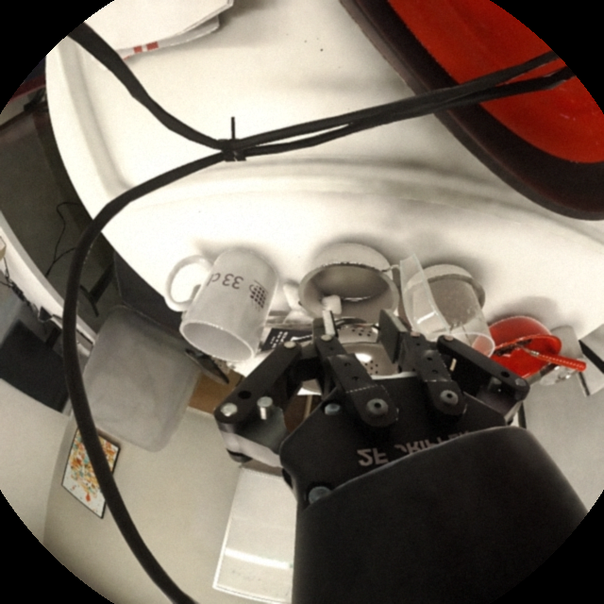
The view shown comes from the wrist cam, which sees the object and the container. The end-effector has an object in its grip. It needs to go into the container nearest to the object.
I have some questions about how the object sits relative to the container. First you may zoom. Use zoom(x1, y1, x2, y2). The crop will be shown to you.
zoom(260, 200, 450, 390)
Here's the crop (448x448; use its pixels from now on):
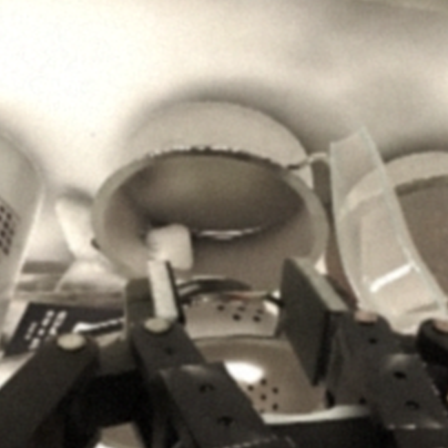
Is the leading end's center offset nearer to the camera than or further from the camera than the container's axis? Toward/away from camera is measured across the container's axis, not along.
Further
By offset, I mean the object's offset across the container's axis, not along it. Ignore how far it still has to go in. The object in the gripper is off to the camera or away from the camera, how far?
Away from the camera, 12.9 mm.
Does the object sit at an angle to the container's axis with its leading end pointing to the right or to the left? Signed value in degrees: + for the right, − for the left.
-11
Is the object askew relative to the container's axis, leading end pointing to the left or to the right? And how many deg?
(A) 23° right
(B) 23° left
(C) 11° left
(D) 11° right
C
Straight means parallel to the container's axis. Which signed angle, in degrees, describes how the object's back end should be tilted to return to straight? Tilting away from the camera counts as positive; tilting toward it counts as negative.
+3°
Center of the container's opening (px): (208, 236)
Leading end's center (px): (197, 320)
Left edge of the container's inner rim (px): (101, 226)
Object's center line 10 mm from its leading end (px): (199, 341)
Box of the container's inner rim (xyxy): [101, 157, 316, 297]
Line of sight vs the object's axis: 56°
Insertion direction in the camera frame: [0.19, -0.78, 0.60]
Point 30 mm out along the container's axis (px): (202, 297)
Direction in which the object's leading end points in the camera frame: [0.00, -0.74, 0.67]
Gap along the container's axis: 32.8 mm
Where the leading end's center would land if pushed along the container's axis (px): (204, 255)
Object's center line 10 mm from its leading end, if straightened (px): (195, 341)
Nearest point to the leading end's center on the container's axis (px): (201, 303)
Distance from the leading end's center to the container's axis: 12.9 mm
